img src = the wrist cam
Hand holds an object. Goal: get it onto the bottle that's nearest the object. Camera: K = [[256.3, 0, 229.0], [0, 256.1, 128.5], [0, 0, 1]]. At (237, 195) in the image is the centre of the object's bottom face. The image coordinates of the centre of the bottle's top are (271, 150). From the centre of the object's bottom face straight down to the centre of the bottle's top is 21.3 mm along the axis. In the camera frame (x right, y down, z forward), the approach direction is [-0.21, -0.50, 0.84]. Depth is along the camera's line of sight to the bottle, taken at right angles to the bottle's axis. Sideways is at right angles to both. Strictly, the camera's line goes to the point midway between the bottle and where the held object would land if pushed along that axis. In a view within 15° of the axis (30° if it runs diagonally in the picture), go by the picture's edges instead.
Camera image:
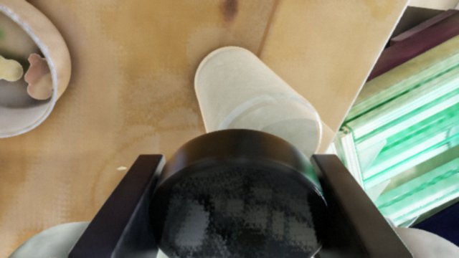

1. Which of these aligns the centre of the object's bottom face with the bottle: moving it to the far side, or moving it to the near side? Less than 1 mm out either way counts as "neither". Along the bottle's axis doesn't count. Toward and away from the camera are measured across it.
Far side
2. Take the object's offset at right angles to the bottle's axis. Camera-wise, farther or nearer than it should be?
Nearer
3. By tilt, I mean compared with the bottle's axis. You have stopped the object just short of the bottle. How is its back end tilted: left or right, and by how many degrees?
Left, 13°
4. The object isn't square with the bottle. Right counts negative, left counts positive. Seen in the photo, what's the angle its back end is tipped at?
13°
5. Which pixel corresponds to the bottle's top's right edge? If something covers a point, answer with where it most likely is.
(317, 128)
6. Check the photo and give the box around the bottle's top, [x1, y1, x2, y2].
[221, 104, 317, 188]
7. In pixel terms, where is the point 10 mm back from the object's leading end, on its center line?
(237, 224)
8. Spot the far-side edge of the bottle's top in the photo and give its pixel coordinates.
(284, 182)
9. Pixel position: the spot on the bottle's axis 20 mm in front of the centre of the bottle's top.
(293, 186)
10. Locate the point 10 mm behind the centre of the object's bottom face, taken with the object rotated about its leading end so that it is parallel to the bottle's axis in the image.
(246, 223)
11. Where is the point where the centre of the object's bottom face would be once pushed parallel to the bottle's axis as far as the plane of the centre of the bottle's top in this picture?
(223, 152)
